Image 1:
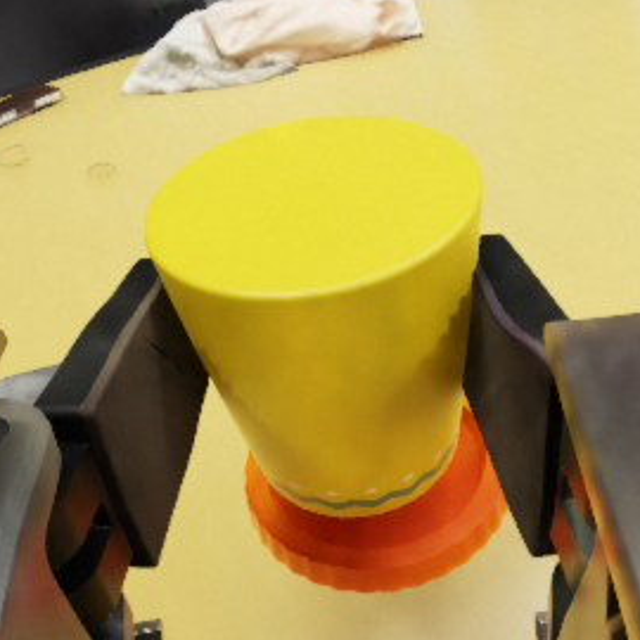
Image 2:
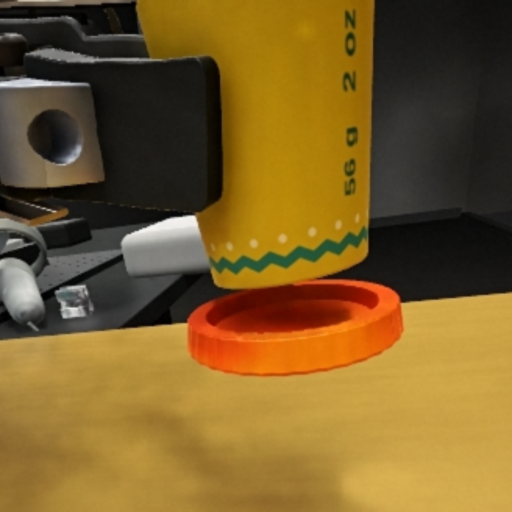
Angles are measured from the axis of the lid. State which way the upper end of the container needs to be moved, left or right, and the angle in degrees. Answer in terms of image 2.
Right, 4 degrees

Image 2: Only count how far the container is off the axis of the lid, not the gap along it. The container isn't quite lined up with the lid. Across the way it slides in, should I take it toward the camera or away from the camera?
toward

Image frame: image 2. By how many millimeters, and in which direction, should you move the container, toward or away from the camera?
2.2 mm toward the camera

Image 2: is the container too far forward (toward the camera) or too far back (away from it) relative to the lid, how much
too far back, 2.2 mm
